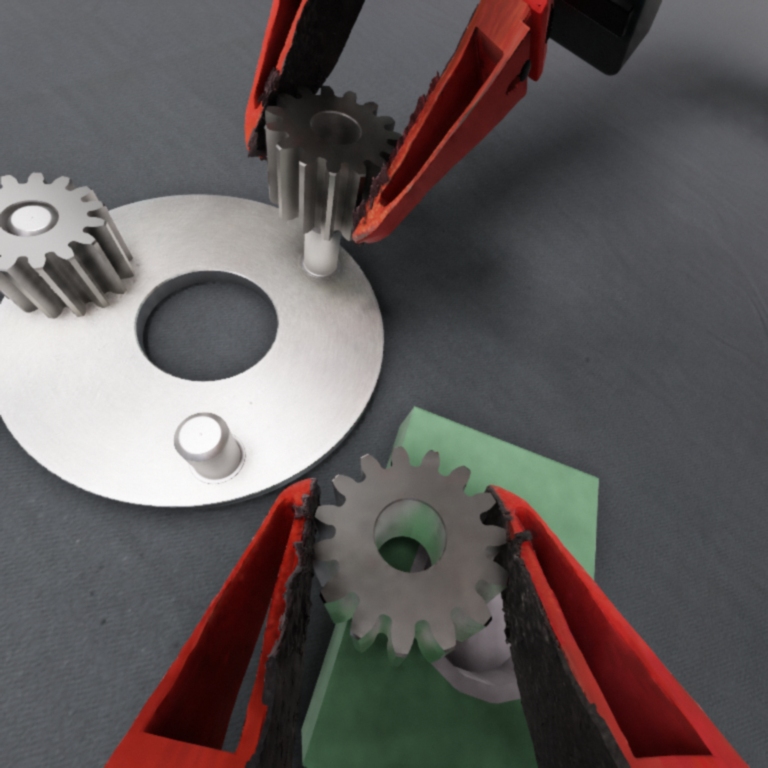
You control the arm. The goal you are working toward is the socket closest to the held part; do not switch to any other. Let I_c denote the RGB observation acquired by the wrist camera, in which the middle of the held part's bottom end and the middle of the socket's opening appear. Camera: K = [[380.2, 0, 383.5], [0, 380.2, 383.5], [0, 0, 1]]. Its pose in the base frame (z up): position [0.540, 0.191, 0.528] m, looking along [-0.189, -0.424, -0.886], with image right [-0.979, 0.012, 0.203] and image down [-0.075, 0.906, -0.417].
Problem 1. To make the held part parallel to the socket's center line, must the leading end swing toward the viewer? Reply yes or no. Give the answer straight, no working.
yes

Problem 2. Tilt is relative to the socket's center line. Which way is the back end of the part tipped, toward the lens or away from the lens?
Toward the lens

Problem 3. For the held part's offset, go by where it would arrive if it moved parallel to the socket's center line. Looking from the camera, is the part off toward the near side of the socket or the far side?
Near side

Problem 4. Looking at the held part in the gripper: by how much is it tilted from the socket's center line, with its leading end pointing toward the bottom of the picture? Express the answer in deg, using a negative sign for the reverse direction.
13.3

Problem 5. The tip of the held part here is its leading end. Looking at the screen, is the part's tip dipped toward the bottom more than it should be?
Yes

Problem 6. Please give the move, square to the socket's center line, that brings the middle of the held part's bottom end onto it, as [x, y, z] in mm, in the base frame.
[-30.1, 7.9, 0.0]

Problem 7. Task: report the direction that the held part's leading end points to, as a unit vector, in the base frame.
[-0.17, 0.25, -0.95]

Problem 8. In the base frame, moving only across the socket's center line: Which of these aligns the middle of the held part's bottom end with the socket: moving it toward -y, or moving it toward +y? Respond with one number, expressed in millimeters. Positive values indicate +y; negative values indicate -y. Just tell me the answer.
7.9

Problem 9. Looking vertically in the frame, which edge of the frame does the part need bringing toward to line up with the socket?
The bottom edge

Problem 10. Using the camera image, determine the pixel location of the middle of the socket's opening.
[492, 593]

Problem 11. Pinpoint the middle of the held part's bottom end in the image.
[402, 566]

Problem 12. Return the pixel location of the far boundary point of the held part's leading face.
[484, 571]

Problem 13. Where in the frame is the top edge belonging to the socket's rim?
[490, 516]

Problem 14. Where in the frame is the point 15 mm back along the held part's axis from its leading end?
[406, 548]

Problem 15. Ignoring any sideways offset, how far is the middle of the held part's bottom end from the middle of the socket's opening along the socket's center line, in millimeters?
11.9 mm

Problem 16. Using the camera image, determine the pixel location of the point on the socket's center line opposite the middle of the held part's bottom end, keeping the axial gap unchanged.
[512, 596]

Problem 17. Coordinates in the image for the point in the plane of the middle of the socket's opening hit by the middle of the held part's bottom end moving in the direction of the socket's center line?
[392, 565]
